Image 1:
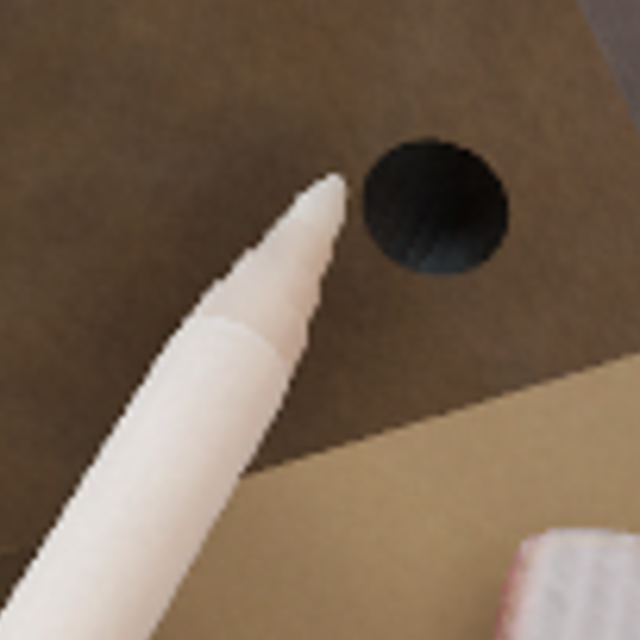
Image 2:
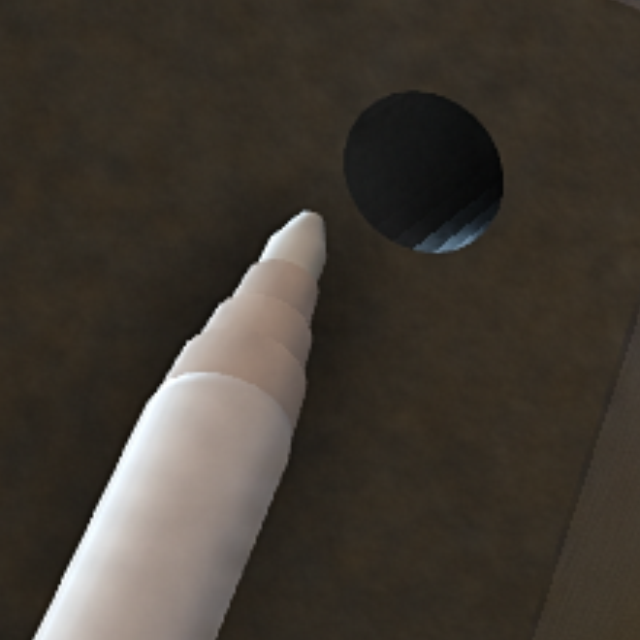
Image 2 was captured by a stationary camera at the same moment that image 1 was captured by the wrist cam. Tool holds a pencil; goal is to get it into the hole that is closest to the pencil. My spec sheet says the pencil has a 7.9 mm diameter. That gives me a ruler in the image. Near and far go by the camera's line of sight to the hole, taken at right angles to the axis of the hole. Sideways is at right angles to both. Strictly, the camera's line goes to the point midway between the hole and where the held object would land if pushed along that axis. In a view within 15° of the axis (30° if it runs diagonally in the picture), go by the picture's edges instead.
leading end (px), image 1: (337, 181)
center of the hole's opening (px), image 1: (434, 208)
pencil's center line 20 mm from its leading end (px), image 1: (212, 394)
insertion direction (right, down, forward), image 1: [0.30, -0.46, 0.84]
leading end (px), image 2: (312, 218)
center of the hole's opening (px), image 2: (423, 172)
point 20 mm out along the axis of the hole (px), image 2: (262, 290)
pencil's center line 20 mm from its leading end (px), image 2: (203, 463)
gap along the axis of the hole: 2.5 mm
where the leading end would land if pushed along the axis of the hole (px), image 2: (331, 204)
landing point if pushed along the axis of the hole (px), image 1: (346, 167)
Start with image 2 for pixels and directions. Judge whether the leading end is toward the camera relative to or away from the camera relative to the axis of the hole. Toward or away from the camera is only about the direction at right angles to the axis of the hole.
away
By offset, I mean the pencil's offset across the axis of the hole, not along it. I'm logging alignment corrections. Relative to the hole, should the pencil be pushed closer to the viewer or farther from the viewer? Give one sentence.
It should be pushed closer to the viewer.
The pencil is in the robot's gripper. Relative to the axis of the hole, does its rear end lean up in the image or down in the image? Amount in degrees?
21° down
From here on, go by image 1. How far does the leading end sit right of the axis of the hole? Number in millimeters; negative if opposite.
-6.5
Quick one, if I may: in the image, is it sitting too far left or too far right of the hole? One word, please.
left
